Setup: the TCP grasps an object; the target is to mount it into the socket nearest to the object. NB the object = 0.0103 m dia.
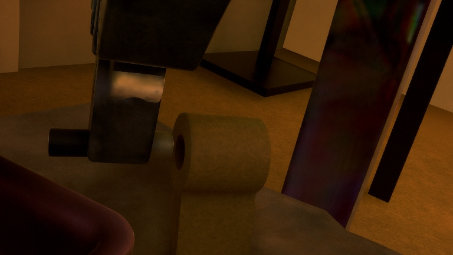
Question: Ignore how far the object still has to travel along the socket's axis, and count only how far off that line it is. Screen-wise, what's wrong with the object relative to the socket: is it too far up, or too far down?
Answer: It's too far up on the screen.

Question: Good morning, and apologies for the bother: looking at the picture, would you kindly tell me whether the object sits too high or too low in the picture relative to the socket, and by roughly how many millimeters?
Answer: Too high, by 2.7 mm

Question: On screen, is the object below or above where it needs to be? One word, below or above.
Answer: above

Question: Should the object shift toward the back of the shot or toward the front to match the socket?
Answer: Toward the back

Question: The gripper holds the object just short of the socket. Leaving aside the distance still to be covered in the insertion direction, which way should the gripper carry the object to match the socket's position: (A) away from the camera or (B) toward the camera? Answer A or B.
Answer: A

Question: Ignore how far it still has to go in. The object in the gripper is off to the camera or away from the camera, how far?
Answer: To the camera, 3.5 mm.
